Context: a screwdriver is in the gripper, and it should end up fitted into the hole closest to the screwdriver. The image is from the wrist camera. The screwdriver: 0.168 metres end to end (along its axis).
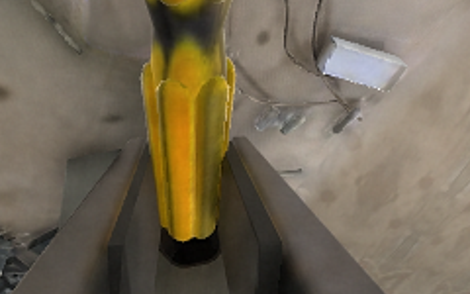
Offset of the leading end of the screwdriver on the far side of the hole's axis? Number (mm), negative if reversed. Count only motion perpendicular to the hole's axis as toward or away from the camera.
1.6

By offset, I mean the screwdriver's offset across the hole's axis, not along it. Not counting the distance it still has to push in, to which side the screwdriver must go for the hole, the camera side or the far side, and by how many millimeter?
To the camera side, 1.6 mm.

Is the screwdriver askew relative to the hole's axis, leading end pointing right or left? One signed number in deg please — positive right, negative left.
-6

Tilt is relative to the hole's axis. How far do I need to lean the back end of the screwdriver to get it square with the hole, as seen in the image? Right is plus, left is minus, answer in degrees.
-6°

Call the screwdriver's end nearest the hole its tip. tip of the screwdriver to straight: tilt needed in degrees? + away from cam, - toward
-2°

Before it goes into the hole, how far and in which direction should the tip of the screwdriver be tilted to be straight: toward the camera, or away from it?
2° toward the camera

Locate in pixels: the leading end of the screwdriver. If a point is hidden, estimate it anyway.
(189, 221)

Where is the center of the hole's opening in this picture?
(191, 237)

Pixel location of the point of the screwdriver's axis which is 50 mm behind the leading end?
(188, 58)

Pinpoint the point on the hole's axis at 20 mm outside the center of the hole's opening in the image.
(183, 193)

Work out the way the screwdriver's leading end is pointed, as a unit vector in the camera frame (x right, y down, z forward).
[-0.01, 0.63, 0.77]

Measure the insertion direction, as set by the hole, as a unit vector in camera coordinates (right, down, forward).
[0.11, 0.64, 0.76]

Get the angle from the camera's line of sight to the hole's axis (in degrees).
36 degrees

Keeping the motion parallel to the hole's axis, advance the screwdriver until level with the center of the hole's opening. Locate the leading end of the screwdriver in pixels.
(191, 232)
